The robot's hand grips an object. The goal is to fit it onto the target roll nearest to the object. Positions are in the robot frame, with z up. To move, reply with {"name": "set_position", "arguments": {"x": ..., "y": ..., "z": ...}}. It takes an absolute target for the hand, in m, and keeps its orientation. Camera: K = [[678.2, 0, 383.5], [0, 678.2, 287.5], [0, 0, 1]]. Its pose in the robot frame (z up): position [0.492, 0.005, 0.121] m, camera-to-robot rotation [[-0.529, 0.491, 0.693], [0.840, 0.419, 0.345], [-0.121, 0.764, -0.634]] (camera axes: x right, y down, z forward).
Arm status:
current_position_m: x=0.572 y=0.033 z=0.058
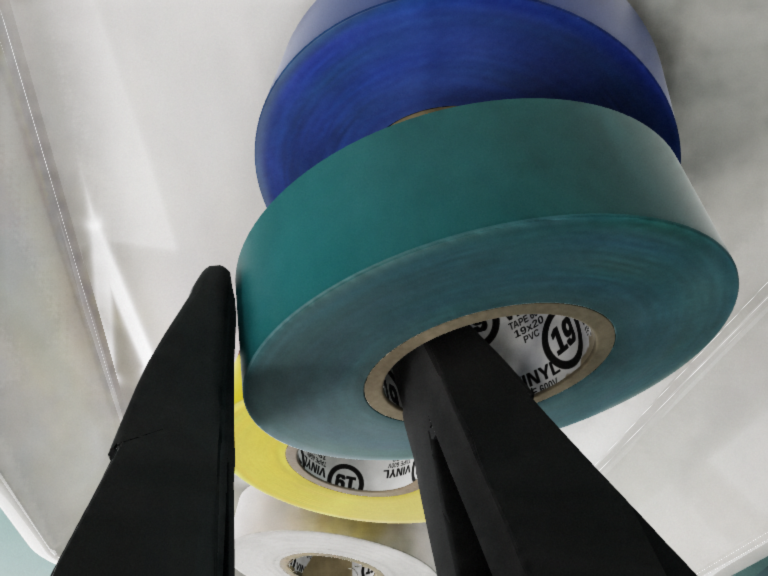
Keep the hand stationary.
{"name": "set_position", "arguments": {"x": 0.572, "y": 0.033, "z": 0.058}}
